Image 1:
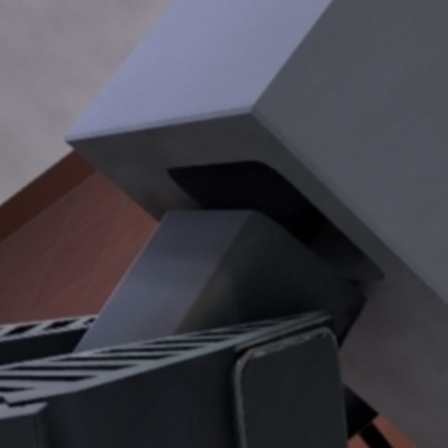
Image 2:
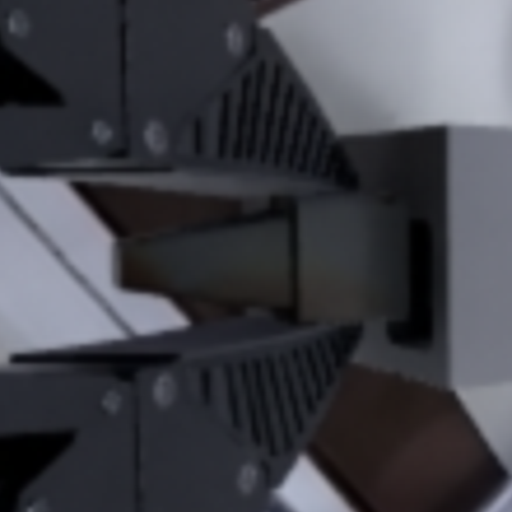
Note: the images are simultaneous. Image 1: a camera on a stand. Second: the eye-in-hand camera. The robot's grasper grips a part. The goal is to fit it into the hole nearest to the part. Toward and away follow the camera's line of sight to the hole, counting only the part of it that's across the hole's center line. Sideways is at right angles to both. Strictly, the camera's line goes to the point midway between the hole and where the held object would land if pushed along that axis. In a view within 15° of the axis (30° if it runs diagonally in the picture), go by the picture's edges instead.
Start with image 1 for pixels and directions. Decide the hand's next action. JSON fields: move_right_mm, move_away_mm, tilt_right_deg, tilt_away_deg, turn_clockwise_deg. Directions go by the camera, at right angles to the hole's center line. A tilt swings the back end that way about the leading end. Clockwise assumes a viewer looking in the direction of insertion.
{"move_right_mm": -1.5, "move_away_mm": -6.8, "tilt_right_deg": -4, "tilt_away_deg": -1, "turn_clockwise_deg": -2}

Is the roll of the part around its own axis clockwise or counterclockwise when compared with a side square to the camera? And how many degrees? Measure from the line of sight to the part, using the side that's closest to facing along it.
clockwise, 26 deg

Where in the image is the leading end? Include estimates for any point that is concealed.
(264, 256)

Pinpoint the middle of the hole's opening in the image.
(272, 223)

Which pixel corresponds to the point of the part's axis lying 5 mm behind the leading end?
(243, 291)

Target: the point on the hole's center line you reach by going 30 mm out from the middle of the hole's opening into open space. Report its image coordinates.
(115, 442)

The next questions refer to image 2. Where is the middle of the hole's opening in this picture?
(408, 284)

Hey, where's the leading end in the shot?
(390, 255)

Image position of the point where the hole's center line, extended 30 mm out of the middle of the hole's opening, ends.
(254, 291)

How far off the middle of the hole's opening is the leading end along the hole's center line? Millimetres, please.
2 mm

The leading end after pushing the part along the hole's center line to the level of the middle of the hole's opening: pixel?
(398, 255)

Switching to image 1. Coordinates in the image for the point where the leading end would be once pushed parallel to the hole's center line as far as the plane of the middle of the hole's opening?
(272, 245)
